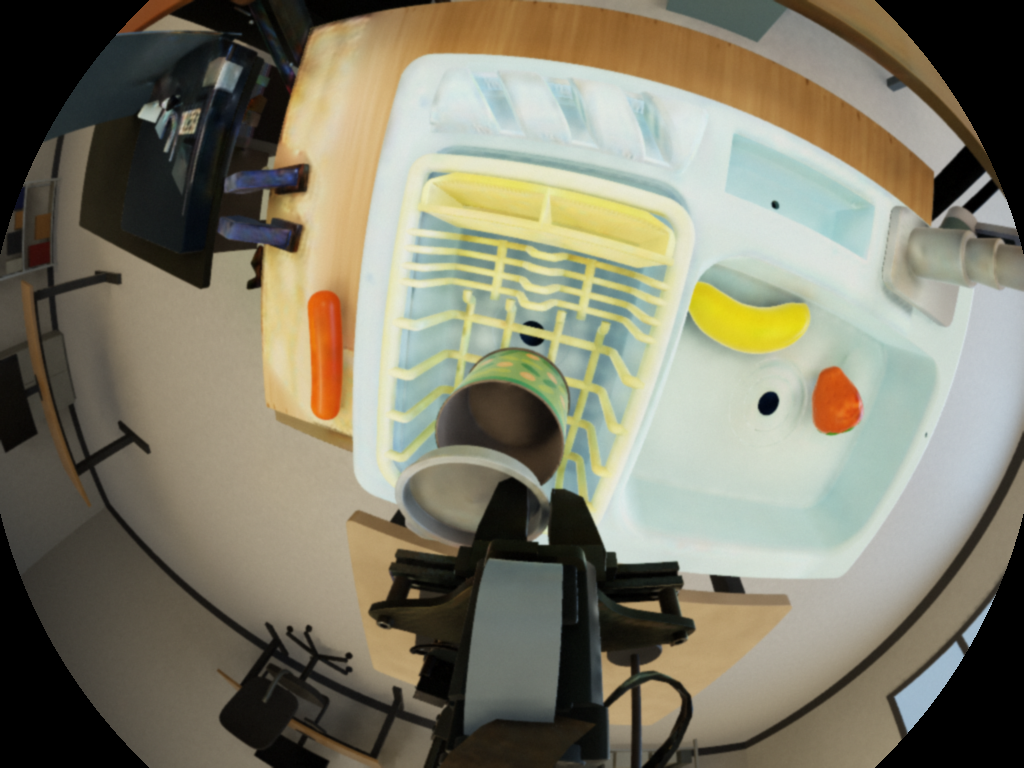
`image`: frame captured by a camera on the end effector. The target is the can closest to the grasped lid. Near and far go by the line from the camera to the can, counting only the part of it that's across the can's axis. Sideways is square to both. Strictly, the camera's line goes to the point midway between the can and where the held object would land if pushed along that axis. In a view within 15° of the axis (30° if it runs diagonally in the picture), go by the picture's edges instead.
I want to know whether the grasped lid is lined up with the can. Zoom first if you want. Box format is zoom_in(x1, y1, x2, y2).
zoom_in(360, 290, 660, 590)
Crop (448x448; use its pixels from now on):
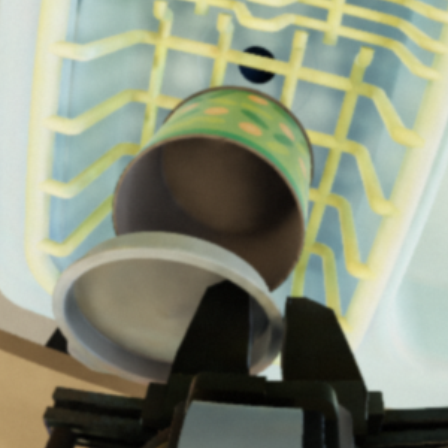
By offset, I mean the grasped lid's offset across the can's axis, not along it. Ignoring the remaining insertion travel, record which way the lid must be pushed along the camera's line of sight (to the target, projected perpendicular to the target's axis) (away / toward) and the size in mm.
Toward, 12.7 mm
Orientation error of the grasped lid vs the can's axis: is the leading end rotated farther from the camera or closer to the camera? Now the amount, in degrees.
Closer, 10.8 deg
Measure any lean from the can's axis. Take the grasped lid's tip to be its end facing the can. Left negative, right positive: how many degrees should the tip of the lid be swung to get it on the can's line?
9.7°
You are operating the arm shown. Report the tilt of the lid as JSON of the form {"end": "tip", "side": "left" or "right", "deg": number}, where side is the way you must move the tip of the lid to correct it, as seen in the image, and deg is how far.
{"end": "tip", "side": "right", "deg": 9.7}
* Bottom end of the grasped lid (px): (171, 303)
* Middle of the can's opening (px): (205, 227)
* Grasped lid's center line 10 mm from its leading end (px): (165, 331)
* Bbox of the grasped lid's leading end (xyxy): [73, 230, 272, 359]
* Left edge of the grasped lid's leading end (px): (74, 273)
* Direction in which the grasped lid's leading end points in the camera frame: [0.08, -0.55, 0.83]
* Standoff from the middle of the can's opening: 2.66 cm
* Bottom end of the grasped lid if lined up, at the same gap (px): (185, 272)
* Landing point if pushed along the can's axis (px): (191, 256)
